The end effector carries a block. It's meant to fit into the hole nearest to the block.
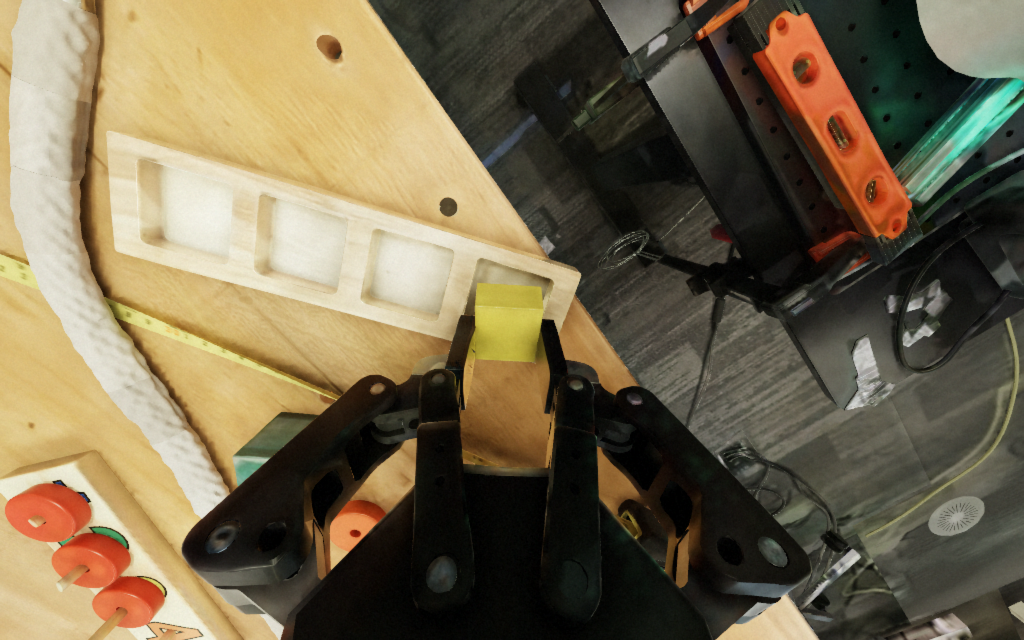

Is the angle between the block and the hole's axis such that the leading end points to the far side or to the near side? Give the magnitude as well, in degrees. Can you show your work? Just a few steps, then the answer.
Leading end at (507, 312)
10 mm back along its center line: (507, 326)
If it were straight, that would be at (507, 319)
The difference has a component of 8.2 px to the far side
At about 2.14 px/mm, that's 8.2 / 2.14 = 3.8 mm
Its tail end leans asin(3.8 / 10) = 22° that way, so its leading end points to the near side
=> near side, 22°
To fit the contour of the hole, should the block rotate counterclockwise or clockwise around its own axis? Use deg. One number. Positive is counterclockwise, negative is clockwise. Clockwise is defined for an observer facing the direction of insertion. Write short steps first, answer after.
Across its leading end, its midline runs from (477, 310) to (537, 313)
Matched to the hole, that would run from (477, 305) to (535, 318)
So it's rolled about 13° counterclockwise
=> -13
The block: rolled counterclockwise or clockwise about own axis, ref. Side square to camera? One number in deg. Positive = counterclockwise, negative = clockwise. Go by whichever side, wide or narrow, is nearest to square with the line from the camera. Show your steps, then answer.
Across its leading end, its midline runs from (477, 310) to (537, 313)
Square to the camera, that would run from (477, 312) to (537, 312)
So it's rolled about 3° clockwise
=> -3
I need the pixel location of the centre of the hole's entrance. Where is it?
(505, 304)
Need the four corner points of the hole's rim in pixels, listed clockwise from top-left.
(478, 256), (555, 280), (531, 348), (458, 328)
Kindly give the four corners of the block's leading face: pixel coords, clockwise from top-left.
(477, 282), (541, 285), (533, 338), (476, 335)
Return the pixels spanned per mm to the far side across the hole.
1.9
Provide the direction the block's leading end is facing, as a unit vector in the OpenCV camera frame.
[-0.01, -0.66, 0.75]
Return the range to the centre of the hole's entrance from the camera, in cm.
17.2 cm
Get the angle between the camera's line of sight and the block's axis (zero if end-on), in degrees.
40°
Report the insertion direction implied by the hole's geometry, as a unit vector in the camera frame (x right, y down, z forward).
[-0.02, -0.32, 0.95]
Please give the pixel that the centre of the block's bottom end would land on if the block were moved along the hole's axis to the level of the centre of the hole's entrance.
(506, 304)
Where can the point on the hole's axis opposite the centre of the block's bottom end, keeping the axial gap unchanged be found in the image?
(506, 312)
